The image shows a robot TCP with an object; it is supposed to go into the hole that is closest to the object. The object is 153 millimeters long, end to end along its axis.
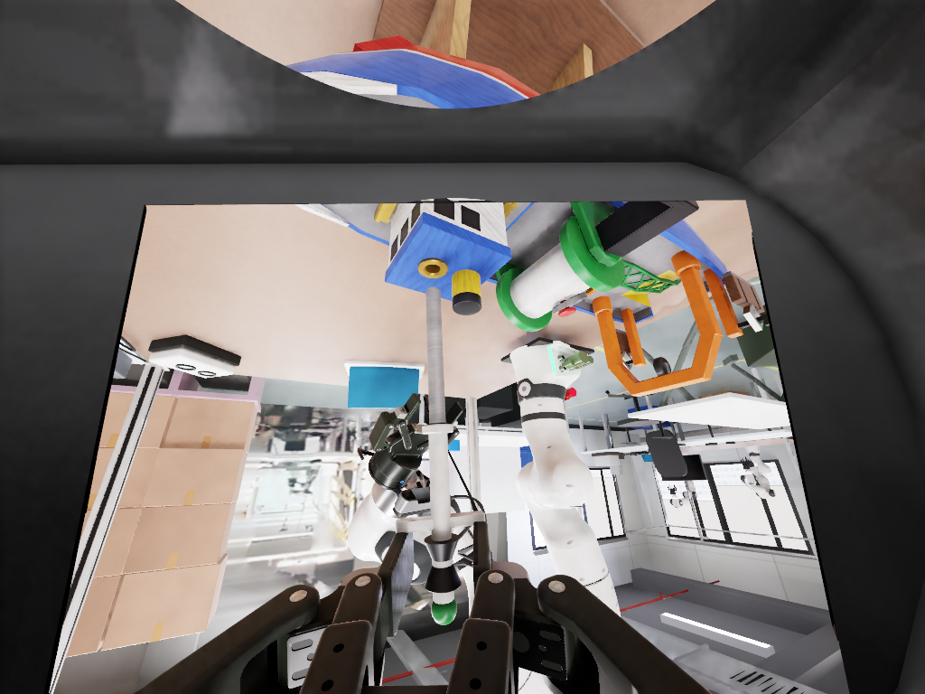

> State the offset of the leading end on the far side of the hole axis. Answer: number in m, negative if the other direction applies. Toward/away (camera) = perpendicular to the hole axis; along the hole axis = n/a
-0.0015
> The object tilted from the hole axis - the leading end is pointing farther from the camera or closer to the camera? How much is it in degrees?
closer, 7°
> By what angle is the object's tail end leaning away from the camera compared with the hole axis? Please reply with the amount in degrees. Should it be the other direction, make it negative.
+7
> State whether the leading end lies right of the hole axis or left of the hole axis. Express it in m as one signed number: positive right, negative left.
+0.0001
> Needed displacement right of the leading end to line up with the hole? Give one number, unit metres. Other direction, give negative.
-0.0001
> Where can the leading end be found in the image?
(432, 288)
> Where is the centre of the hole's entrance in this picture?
(432, 270)
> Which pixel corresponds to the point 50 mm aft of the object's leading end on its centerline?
(436, 379)
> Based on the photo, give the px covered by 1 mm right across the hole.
1.8
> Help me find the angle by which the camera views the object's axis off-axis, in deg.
64°
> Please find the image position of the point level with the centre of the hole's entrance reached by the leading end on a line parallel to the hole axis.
(433, 268)
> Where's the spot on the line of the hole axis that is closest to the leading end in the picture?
(432, 290)
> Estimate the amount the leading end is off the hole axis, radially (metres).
0.0015 m
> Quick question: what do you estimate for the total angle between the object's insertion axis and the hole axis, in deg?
7°
